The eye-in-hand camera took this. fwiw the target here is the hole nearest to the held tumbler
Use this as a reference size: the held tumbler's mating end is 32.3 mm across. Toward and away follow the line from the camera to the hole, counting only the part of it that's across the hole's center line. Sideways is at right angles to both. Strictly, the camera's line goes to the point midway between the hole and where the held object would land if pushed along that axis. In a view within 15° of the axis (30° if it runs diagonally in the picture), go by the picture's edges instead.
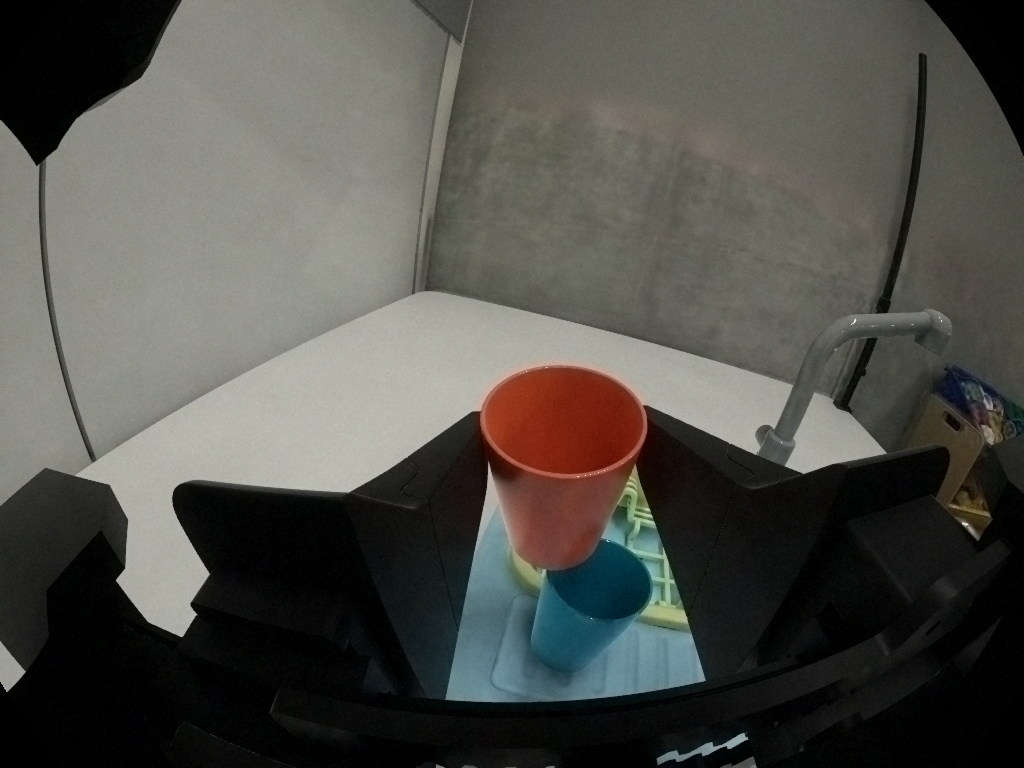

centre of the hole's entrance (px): [601, 576]
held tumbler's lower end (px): [553, 530]
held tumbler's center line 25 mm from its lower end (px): [558, 485]
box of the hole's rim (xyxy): [550, 538, 650, 619]
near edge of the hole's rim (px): [587, 615]
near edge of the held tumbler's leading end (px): [536, 568]
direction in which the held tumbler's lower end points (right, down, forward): [0.03, 0.80, 0.60]
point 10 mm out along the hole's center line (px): [609, 558]
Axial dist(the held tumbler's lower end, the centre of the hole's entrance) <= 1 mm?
no
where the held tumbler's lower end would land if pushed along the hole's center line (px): [543, 561]
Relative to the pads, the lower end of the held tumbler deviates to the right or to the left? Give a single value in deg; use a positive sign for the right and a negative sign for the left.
-1
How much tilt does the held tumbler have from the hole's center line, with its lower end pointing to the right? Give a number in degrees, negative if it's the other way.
+5
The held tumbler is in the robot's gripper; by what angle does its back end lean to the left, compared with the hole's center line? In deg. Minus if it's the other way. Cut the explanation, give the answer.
+5
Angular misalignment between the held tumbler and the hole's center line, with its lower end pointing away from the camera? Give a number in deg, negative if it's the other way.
+15
